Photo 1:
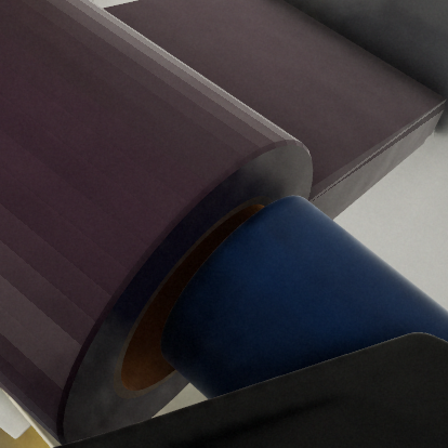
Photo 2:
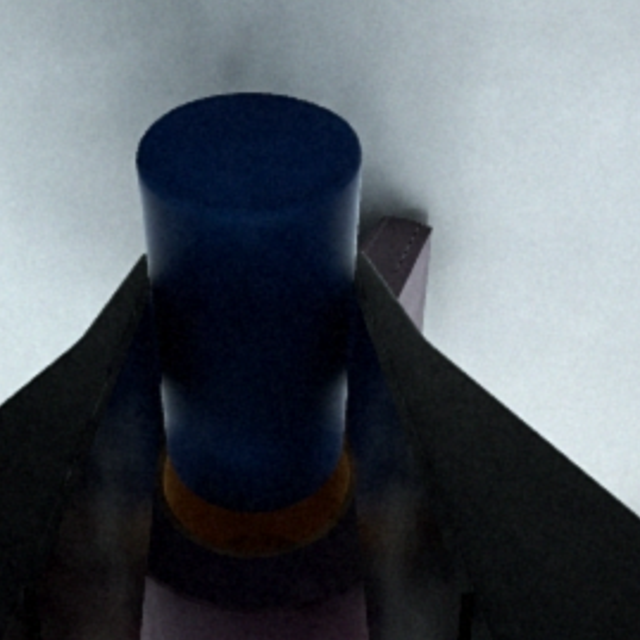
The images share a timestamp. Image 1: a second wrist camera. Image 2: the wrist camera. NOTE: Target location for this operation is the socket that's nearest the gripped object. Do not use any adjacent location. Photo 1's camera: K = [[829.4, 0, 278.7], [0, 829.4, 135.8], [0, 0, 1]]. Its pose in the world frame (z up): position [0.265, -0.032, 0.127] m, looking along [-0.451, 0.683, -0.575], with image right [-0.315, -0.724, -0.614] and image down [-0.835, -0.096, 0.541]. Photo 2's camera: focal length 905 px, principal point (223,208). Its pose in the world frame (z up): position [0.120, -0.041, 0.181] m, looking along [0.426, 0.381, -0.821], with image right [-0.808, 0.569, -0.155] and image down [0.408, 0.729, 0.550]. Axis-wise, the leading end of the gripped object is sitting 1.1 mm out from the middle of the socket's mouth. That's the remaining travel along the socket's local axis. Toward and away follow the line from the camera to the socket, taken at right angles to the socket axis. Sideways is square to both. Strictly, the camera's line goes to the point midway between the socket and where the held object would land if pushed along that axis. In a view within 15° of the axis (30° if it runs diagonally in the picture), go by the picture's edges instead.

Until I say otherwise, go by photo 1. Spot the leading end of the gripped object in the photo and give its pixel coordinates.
(234,275)

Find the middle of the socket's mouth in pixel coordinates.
(202,298)

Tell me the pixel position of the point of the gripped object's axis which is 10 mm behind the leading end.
(286,321)

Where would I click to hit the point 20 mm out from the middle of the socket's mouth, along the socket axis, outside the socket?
(317,390)

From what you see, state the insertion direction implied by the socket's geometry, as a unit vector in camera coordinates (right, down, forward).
[-0.78, -0.53, 0.34]

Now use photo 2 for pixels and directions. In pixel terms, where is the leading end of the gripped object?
(255,441)

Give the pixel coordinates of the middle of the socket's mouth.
(256,471)

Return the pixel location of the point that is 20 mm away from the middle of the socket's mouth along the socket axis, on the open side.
(253,384)

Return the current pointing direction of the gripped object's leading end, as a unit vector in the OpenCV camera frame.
[0.03, 0.80, 0.60]

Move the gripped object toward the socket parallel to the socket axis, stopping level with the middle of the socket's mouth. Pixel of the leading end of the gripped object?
(255,446)

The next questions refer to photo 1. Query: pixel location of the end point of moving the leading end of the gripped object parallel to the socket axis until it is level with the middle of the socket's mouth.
(228,270)

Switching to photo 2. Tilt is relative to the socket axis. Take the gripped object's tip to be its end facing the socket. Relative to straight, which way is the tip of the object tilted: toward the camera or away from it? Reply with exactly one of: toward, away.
away

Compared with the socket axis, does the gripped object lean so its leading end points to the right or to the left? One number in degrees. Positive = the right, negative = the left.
-1

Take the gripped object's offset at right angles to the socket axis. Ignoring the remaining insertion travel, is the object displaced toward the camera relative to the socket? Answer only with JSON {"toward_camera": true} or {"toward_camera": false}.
{"toward_camera": false}

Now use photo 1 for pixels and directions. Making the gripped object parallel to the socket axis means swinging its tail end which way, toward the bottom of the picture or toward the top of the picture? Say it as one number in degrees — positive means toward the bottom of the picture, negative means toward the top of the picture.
-4
